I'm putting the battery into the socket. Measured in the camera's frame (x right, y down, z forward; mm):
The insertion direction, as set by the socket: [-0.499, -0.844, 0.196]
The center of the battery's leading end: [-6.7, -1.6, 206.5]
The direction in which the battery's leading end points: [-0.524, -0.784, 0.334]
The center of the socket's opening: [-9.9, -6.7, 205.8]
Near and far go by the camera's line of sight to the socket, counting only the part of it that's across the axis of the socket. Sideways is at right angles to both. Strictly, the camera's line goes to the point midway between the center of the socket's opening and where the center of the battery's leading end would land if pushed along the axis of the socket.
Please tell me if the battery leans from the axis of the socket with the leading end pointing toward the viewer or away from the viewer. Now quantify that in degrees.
away, 8 degrees
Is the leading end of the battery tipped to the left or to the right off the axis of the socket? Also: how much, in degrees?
left, 3 degrees
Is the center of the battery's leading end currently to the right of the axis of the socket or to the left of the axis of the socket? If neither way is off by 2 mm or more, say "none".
none
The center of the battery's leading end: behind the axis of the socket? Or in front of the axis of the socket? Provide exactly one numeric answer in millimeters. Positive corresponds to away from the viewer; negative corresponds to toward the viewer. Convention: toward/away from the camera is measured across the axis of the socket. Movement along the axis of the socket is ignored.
1.9
